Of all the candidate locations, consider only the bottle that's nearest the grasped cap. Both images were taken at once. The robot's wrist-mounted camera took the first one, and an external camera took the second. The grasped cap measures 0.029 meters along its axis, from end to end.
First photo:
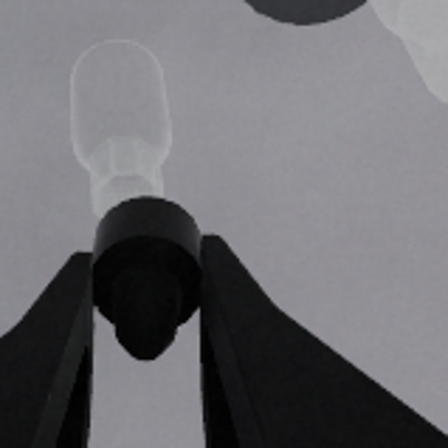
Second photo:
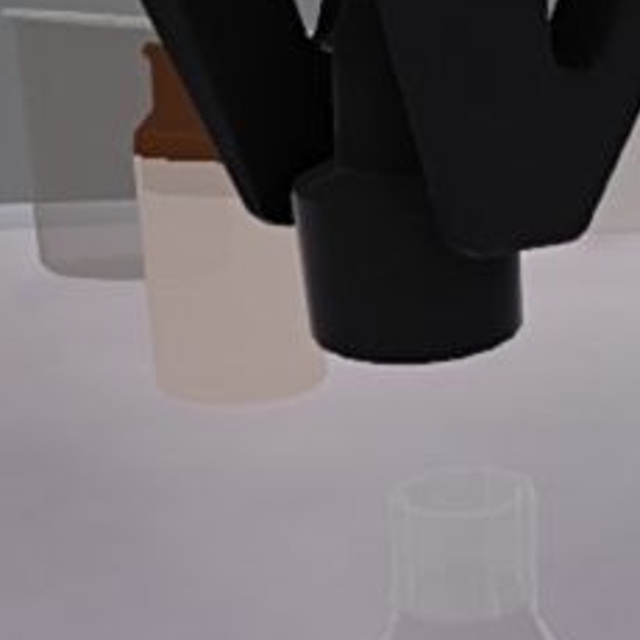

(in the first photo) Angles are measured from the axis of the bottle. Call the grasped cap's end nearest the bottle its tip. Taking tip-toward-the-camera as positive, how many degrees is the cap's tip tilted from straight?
-9 degrees

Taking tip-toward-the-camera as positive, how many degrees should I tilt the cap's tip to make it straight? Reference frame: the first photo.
9 degrees

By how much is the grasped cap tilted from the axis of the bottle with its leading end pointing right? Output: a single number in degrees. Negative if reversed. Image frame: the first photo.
+3

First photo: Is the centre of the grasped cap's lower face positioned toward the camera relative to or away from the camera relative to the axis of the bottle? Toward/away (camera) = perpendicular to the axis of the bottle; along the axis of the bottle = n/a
toward

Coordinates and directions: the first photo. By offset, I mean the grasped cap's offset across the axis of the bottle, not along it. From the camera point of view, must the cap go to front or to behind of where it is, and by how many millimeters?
To behind, 2.3 mm
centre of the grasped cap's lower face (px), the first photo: (147, 244)
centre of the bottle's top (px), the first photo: (128, 198)
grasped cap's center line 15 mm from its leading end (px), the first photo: (147, 292)
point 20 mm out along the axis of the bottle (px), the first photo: (134, 270)
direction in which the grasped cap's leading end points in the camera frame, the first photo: [0.04, -0.39, 0.92]
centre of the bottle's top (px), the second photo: (462, 489)
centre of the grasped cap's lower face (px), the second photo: (420, 324)
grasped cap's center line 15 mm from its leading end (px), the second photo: (403, 158)
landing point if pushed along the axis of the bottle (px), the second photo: (424, 491)
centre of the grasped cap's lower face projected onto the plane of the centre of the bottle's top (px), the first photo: (141, 187)
